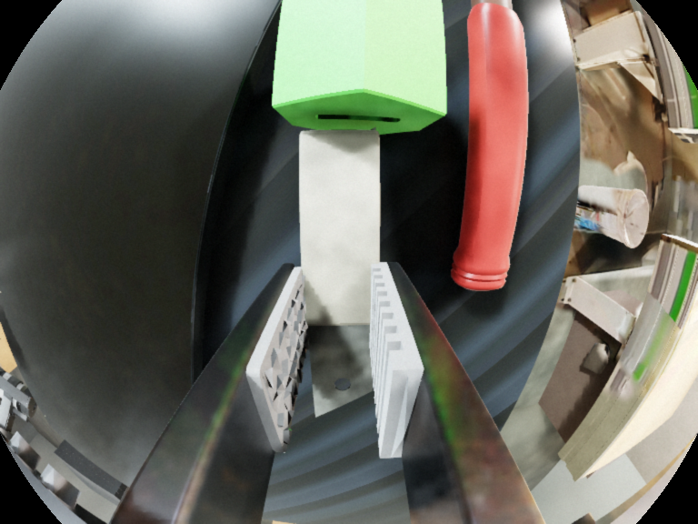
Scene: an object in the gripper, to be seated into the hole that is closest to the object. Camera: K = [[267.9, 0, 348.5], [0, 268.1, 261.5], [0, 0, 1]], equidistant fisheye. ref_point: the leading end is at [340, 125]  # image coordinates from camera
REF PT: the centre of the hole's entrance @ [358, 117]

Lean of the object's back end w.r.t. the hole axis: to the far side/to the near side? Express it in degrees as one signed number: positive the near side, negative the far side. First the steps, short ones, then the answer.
If it were straight, the object would be seen about 79° from end-on
It's seen about 72° from end-on
Its back end leans 79 - 72 = 7° to the near side, so its leading end points to the far side
Answer: 7

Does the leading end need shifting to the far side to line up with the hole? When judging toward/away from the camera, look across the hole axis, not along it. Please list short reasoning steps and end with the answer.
Leading end at [340, 125], hole at [358, 117]
Gap along the axis ≈ 3.7 mm
Pushed straight in, it lands at [341, 111]
Its miss has a component of 5.4 px to the near side
Scale that way ≈ 0.85 px/mm
Offset = 5.4 / 0.85 = 6.4 mm
Answer: Yes

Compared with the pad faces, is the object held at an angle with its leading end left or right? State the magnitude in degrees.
1° right

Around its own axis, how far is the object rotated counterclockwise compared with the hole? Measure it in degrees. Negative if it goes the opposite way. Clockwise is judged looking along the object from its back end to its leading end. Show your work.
Across its leading end, its midline runs from [303, 125] to [378, 127]
Matched to the hole, that would run from [303, 126] to [378, 127]
So it's rolled about 2° clockwise
Answer: -2

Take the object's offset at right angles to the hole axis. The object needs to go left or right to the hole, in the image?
Right

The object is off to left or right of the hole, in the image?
Left

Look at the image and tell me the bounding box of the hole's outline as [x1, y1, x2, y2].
[314, 114, 401, 122]

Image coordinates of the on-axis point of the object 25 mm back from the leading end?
[338, 224]

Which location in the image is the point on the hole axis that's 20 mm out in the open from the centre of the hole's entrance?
[355, 188]

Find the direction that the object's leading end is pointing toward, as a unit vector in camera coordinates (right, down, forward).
[0.02, -0.98, -0.19]

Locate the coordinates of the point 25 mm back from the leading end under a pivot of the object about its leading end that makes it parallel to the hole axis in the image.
[337, 223]
